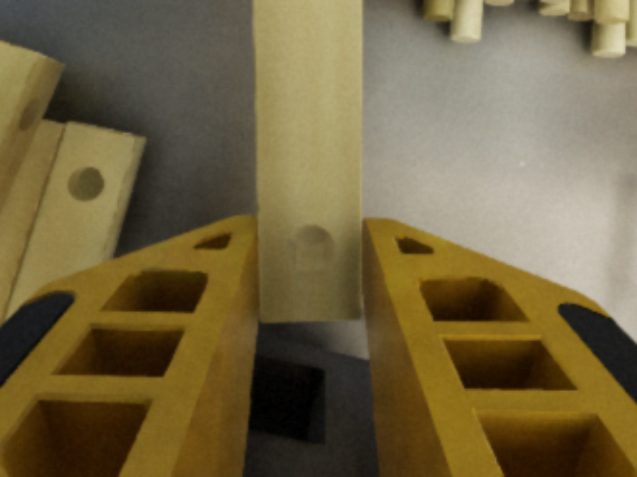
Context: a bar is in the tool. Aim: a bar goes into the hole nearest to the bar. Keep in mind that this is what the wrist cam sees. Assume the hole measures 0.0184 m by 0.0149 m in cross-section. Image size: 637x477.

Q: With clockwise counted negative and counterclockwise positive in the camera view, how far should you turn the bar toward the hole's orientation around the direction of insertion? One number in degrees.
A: -2°
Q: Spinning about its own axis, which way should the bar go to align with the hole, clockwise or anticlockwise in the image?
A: It should go clockwise.
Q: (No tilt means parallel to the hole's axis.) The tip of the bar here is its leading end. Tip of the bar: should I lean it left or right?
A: Left.
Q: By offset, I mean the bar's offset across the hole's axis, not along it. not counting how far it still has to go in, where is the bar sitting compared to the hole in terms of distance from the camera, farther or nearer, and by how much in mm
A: farther, 2.7 mm
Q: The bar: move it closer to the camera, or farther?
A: Closer
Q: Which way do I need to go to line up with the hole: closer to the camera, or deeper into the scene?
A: Closer to the camera.
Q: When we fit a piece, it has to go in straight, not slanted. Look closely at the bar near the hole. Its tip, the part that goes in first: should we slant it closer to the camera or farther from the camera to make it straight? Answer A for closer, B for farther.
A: B
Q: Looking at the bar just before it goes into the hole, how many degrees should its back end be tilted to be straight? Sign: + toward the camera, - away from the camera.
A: +8°
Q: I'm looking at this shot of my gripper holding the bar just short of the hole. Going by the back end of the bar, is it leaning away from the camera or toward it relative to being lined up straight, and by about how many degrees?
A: Away from the camera, 8°
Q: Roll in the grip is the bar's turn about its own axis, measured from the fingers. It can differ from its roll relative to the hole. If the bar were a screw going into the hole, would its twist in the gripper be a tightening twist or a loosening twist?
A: It would be a loosening twist of 2 degrees.
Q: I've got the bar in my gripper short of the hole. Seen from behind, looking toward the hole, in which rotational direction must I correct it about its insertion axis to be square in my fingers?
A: Clockwise
